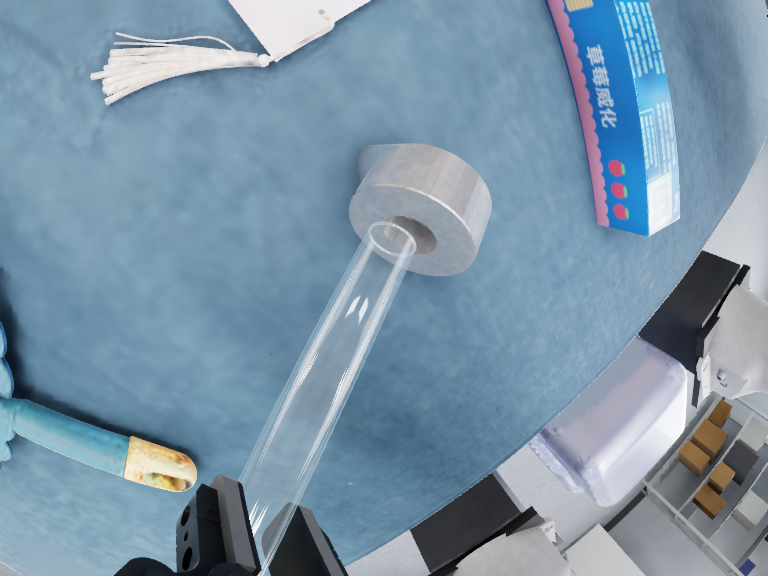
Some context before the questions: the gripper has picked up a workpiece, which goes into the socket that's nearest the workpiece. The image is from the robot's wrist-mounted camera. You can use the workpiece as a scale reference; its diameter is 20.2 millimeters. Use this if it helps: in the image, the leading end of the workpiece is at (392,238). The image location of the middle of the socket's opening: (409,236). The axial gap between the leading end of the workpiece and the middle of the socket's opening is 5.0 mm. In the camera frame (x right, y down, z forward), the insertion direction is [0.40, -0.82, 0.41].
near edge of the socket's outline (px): (417,220)
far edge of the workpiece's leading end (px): (386,251)
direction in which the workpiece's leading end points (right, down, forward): [0.39, -0.81, 0.44]
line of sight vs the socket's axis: 57 degrees
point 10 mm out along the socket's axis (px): (399,255)
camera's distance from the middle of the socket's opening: 14.8 cm
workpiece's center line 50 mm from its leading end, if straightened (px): (334,352)
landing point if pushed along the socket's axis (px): (397,229)
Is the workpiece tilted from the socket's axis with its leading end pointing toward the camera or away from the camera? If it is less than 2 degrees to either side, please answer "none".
none
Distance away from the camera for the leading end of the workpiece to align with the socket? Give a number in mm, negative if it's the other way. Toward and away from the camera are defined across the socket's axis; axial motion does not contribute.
0
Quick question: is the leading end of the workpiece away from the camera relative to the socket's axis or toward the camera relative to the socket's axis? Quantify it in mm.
0 mm
